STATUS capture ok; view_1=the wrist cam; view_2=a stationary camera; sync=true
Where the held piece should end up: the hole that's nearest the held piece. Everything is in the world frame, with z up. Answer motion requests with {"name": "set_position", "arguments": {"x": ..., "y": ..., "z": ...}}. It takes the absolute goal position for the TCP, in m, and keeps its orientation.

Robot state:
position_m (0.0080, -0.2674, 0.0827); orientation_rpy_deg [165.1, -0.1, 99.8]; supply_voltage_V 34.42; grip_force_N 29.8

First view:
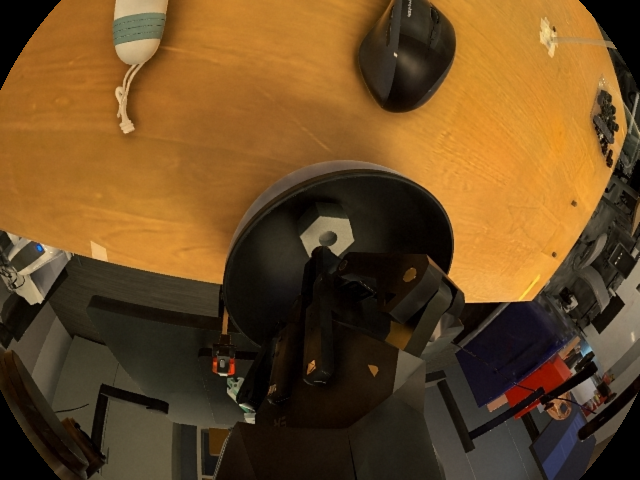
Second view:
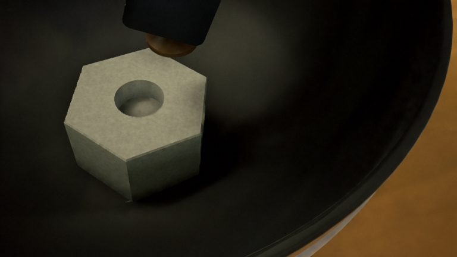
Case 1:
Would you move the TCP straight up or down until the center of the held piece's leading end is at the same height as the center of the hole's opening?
{"name": "set_position", "arguments": {"x": 0.0080, "y": -0.2674, "z": 0.0600}}
